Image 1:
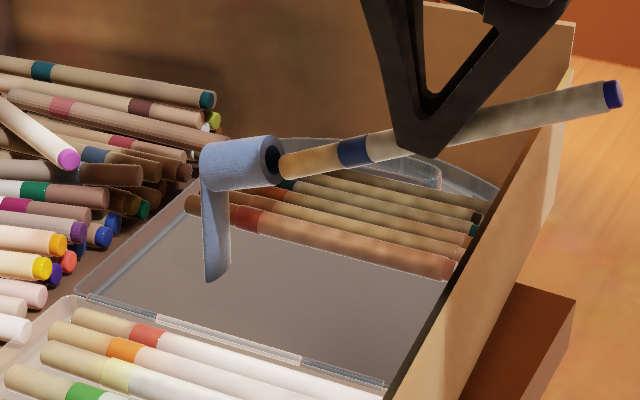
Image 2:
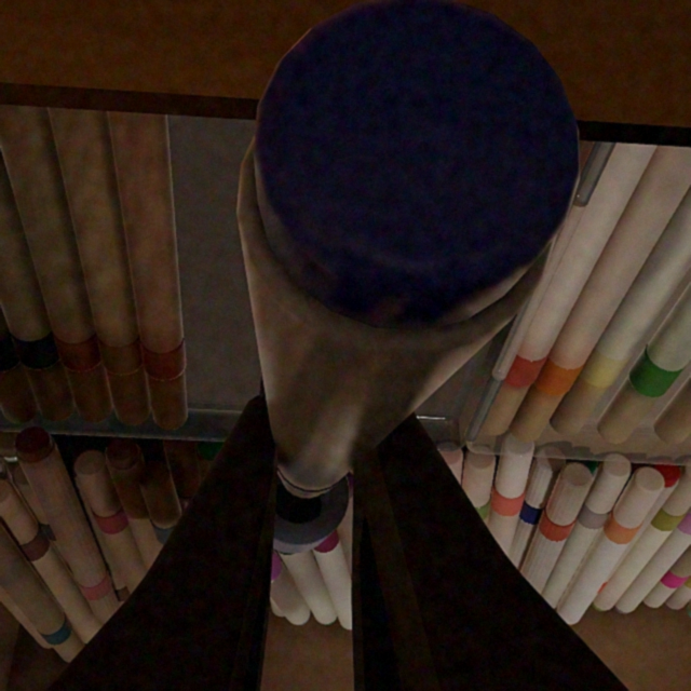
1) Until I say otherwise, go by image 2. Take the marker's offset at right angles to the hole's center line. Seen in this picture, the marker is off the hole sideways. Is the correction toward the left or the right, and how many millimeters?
Toward the left, 1.1 mm
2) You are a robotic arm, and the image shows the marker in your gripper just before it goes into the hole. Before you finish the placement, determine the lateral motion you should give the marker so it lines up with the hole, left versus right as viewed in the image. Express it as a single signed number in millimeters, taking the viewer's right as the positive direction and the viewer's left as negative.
-1.1 mm
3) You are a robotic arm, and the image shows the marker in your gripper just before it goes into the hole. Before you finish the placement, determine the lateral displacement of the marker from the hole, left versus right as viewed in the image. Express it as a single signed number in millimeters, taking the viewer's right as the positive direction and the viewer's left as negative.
+1.1 mm
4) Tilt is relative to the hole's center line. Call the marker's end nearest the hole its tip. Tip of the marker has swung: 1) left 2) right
2
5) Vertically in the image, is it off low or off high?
High
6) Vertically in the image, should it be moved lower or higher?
Lower
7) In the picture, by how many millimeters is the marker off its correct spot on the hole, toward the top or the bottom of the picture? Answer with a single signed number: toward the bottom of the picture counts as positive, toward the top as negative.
-3.3 mm
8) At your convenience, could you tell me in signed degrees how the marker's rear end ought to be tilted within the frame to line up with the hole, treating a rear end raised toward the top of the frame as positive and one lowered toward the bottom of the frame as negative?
+5°
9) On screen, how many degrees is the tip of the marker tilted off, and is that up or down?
5°, up
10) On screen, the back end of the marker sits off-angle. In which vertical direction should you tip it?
Up
